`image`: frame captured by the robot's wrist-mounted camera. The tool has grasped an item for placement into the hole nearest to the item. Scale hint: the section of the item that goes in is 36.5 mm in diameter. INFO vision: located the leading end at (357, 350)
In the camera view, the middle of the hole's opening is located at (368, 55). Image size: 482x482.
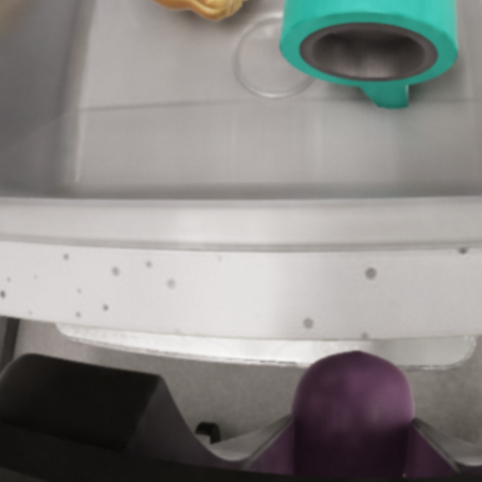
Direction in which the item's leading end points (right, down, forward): [0.08, -0.96, 0.27]
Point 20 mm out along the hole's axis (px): (366, 110)
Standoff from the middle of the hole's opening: 96 mm
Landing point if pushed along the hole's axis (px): (373, 53)
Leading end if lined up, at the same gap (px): (352, 348)
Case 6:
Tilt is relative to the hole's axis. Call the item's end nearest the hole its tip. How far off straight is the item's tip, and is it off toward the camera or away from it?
2°, away from the camera
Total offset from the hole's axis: 3 mm
